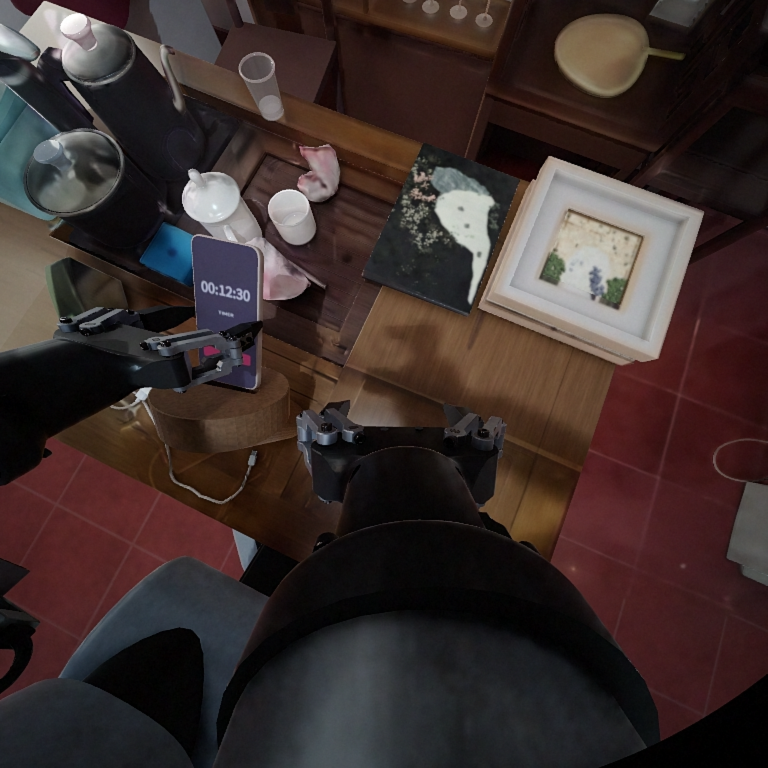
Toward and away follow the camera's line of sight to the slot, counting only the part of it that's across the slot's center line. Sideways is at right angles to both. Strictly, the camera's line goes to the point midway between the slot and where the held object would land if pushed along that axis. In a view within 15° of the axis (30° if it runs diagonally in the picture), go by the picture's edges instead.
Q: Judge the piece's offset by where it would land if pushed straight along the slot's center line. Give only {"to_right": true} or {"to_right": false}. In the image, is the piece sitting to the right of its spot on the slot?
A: {"to_right": true}
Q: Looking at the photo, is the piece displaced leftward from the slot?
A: No
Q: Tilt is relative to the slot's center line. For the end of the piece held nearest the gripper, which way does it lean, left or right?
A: right
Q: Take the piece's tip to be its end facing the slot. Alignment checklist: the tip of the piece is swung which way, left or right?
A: left
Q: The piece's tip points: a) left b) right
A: a
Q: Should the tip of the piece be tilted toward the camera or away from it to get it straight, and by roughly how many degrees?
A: Away from the camera, 3.4°
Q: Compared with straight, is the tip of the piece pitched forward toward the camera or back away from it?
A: The tip is pitched forward toward the camera.
